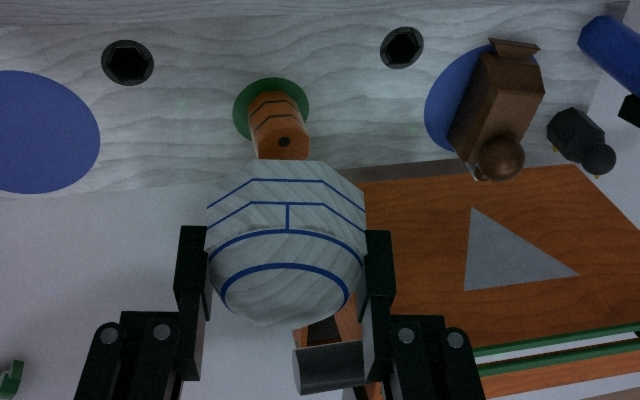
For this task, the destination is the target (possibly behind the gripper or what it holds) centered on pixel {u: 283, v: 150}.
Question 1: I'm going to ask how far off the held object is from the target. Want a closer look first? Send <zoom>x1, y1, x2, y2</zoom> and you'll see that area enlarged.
<zoom>150, 80, 410, 340</zoom>
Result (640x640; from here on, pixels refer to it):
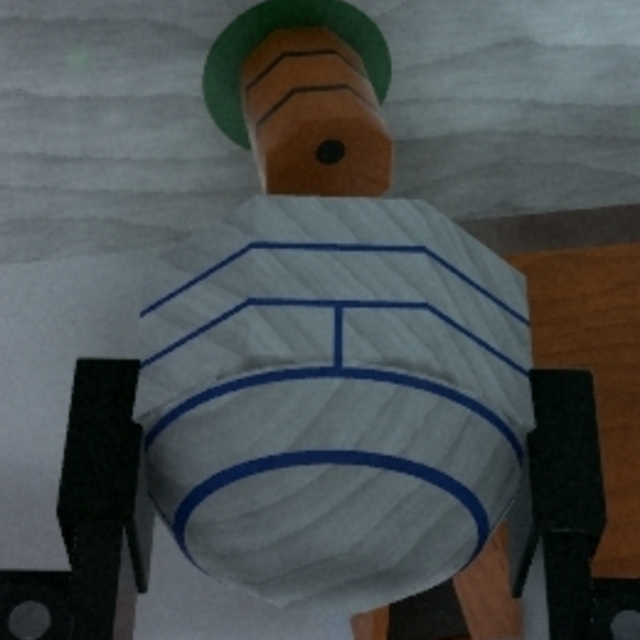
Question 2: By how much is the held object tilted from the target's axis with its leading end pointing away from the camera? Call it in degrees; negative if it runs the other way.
-10
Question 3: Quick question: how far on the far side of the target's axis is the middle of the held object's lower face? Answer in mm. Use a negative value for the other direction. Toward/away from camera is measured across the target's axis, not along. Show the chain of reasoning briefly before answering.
Leading end at (334, 316), target at (329, 173)
Gap along the axis ≈ 22.5 mm
Pushed straight on, it lands at (299, 191)
Its miss has a component of 8.1 px away from the camera
Scale that way ≈ 6.98 px/mm
Offset = 8.1 / 6.98 = 1.2 mm
So: 1.2
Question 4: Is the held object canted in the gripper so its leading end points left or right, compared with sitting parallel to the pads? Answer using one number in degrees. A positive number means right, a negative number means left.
0
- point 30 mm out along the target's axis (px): (383, 344)
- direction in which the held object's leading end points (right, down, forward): [-0.02, -0.79, 0.61]
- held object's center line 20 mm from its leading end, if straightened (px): (373, 452)
